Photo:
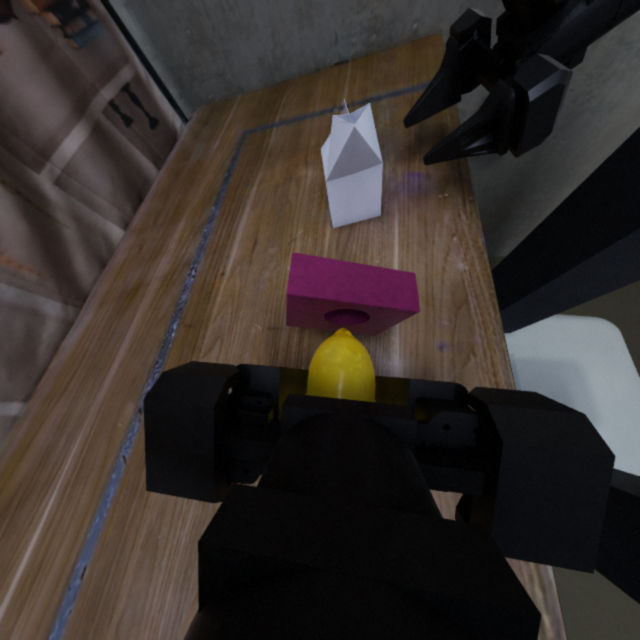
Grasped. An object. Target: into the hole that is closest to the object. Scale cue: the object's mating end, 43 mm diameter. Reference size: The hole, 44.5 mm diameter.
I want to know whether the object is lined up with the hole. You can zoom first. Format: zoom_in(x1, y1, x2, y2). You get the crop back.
zoom_in(270, 240, 420, 390)
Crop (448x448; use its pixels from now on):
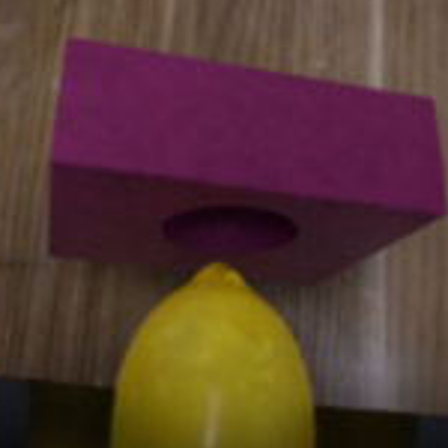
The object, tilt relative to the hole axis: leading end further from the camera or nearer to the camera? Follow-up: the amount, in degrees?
nearer, 2 degrees
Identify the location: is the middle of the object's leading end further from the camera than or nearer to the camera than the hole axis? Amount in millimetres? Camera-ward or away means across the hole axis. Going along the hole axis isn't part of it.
Unclear from this view: somewhere between 13.0 mm nearer and 1.0 mm nearer. I'd look again from closer, or from another side.
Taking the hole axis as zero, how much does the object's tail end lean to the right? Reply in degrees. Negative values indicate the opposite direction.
-1
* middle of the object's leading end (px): (219, 262)
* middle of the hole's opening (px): (228, 232)
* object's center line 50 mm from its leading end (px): (211, 428)
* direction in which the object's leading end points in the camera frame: [0.08, -0.95, 0.31]
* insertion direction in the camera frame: [0.06, -0.94, 0.34]
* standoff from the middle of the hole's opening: 11.6 mm
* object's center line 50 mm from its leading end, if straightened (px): (215, 428)
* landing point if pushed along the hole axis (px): (219, 228)
